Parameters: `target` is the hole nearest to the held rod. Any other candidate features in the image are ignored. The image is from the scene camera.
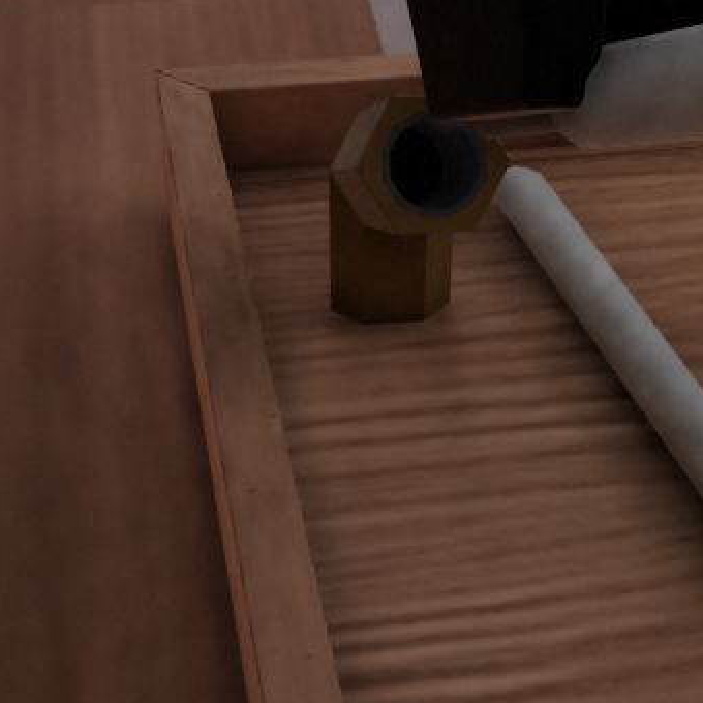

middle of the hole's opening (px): (434, 164)
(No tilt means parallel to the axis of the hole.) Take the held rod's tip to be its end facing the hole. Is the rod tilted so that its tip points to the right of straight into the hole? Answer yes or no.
no
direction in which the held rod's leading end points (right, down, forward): [-0.36, -0.11, 0.93]
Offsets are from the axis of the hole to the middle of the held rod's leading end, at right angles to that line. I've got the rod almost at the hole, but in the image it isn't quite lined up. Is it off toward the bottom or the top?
top
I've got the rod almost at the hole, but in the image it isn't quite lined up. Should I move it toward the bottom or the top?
bottom
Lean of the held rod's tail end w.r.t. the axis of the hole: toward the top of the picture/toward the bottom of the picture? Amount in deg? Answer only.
1° up
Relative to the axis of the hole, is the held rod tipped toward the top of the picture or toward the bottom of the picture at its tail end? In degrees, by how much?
1° up
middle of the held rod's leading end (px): (490, 114)
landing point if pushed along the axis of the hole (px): (457, 123)
